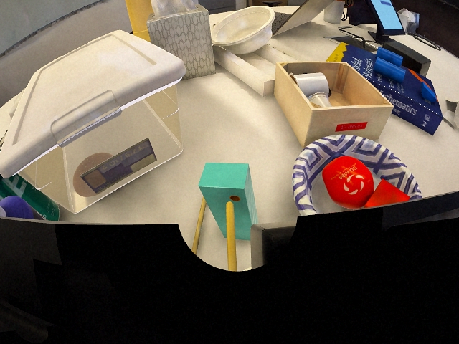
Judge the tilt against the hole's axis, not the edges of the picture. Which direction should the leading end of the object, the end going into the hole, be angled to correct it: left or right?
right
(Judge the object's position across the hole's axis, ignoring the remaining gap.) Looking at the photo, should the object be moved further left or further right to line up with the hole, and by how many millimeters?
Further right, 2.7 mm
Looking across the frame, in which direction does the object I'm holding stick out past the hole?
To the left.
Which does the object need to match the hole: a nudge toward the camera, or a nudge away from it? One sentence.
It needs a nudge away from the camera.
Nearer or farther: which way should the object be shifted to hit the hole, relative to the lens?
Farther
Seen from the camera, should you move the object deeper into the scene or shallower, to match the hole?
Deeper
